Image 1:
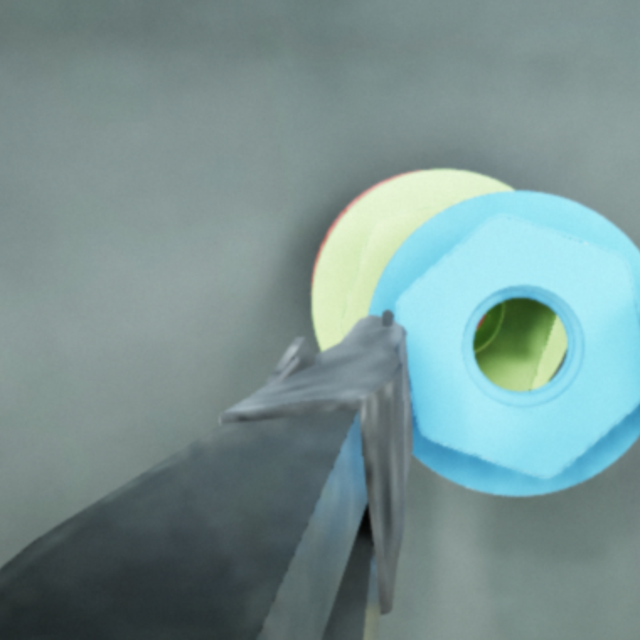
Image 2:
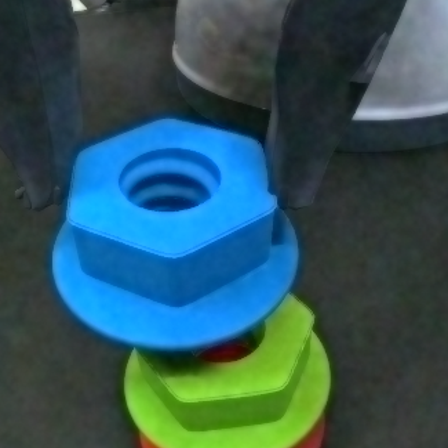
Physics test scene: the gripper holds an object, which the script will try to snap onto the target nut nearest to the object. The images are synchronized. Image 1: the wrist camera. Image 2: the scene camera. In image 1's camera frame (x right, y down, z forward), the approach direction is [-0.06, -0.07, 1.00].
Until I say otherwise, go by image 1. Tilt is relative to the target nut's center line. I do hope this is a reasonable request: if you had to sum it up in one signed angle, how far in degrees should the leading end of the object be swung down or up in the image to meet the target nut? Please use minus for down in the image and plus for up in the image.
+2.8°

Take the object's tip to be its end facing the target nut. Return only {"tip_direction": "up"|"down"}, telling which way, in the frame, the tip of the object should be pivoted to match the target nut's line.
{"tip_direction": "up"}

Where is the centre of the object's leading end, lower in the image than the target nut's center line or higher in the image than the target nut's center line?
lower

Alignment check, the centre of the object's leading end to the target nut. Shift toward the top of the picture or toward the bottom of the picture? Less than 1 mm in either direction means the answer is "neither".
up

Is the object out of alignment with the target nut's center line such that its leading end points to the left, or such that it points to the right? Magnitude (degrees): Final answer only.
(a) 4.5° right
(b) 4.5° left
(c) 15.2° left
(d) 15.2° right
a

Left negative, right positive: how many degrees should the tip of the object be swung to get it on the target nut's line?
-4.5°

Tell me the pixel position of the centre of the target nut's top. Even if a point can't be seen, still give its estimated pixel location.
(452, 307)

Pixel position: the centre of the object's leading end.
(517, 343)

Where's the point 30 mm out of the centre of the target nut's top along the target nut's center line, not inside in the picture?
(477, 320)

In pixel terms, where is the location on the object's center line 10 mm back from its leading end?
(521, 345)

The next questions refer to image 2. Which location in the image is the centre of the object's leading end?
(174, 251)

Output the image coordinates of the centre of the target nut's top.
(222, 326)

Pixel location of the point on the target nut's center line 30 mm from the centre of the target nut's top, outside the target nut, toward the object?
(206, 152)

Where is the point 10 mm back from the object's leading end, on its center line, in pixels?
(171, 196)

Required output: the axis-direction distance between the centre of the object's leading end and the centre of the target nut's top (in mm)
11.6

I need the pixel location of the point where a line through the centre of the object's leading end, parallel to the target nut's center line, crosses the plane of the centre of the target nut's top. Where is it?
(183, 307)

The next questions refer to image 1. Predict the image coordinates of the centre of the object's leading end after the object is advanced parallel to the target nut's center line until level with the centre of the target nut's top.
(504, 336)
